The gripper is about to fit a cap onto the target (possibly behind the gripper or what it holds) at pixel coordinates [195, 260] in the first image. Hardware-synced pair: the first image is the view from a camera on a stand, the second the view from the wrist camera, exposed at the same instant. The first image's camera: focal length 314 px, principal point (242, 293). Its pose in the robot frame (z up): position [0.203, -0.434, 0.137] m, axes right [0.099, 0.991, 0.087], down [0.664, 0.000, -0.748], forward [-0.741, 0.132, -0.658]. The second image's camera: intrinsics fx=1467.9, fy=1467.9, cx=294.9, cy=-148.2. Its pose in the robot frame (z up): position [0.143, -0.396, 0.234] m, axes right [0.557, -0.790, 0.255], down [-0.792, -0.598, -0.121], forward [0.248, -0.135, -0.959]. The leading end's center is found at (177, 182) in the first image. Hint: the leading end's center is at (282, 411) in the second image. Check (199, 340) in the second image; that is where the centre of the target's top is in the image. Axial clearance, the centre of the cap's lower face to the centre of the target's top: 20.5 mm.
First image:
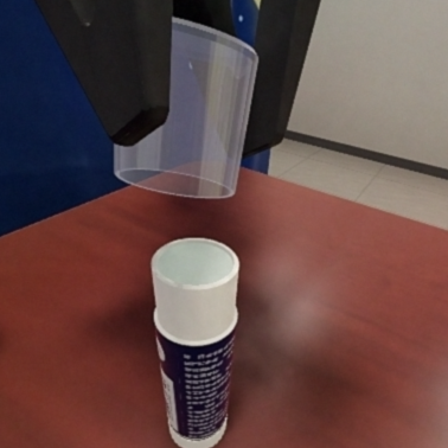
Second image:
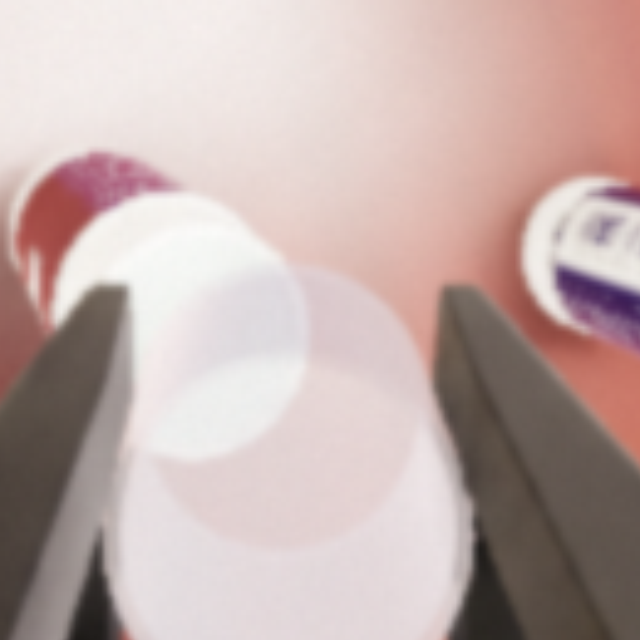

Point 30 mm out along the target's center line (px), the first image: (194, 135)
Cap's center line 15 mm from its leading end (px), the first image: (184, 101)
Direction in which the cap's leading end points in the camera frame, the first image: [-0.19, 0.87, 0.46]
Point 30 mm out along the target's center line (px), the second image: (273, 417)
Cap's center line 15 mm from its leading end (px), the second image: (286, 484)
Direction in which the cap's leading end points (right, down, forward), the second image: [-0.03, 0.02, 1.00]
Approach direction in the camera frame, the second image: [-0.25, 0.12, 0.96]
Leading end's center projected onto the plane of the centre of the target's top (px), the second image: (230, 360)
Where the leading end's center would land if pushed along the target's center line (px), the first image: (181, 260)
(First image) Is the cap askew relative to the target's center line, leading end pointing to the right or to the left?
Left
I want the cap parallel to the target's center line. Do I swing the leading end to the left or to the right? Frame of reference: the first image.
Right
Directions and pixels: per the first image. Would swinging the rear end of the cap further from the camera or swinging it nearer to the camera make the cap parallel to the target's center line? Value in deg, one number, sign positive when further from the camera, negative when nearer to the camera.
-12
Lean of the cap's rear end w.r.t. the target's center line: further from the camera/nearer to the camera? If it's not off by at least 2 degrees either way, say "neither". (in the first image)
Further
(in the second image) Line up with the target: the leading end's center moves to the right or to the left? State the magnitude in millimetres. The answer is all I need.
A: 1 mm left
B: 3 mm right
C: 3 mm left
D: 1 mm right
C
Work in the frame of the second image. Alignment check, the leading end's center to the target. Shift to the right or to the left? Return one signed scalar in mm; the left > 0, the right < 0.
3
